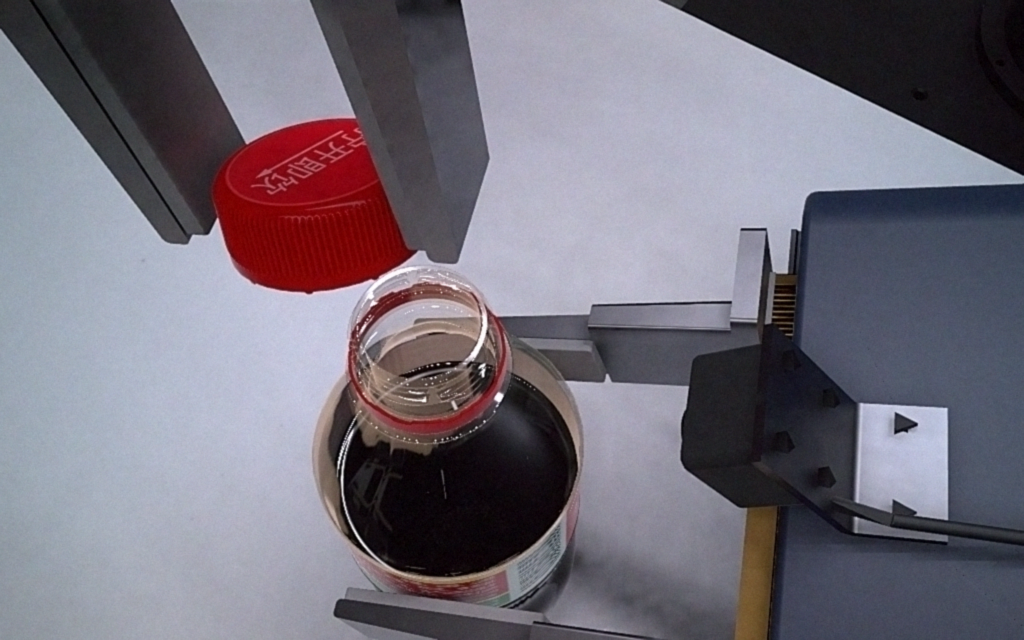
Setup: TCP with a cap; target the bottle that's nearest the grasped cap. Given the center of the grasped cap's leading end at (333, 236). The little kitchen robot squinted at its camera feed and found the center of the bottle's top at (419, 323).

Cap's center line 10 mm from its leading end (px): (318, 175)
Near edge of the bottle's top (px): (438, 384)
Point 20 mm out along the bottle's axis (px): (406, 264)
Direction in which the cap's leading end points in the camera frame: [0.09, 0.80, 0.60]
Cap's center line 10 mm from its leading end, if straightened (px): (319, 196)
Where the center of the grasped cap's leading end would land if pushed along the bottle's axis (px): (370, 346)
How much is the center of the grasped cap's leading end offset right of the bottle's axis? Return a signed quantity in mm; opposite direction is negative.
-9.6
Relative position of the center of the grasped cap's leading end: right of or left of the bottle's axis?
Left
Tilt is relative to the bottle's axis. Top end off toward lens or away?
away
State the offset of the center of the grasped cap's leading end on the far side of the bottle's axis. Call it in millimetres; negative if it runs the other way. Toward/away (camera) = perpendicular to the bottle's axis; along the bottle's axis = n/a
-1.9
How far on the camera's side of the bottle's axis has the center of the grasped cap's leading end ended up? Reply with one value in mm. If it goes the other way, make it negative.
+1.9
